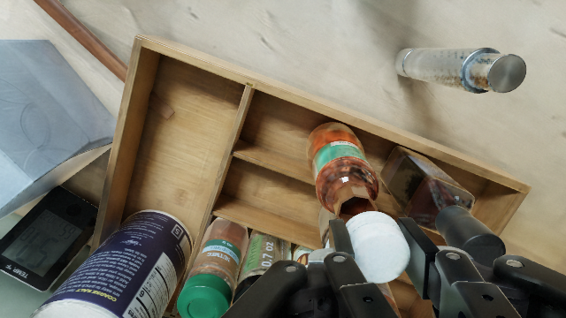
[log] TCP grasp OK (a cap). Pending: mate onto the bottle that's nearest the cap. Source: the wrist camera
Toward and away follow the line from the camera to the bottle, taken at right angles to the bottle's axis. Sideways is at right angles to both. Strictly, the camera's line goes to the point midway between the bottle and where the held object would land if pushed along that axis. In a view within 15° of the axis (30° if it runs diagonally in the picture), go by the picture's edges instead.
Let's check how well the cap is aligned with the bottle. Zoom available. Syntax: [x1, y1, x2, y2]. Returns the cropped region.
[320, 150, 450, 280]
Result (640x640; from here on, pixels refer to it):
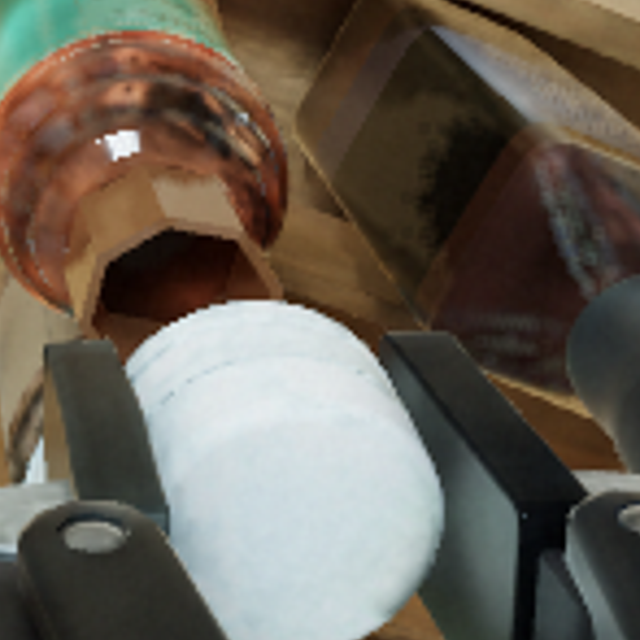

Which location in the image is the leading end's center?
(246, 427)

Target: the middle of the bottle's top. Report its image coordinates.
(180, 308)

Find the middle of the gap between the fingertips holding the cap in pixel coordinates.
(241, 422)

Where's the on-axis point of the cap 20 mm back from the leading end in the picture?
(295, 542)

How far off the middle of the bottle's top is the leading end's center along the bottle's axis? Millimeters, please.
27 mm

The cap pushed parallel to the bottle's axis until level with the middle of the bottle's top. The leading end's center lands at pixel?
(196, 303)

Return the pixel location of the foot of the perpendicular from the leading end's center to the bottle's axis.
(228, 432)

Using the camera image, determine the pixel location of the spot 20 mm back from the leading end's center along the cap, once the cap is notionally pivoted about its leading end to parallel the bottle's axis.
(295, 545)

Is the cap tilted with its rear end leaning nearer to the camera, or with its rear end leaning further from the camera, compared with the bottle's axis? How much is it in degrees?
nearer, 1°

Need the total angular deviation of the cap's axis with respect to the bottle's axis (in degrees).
1°

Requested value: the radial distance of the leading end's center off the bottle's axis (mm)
2 mm
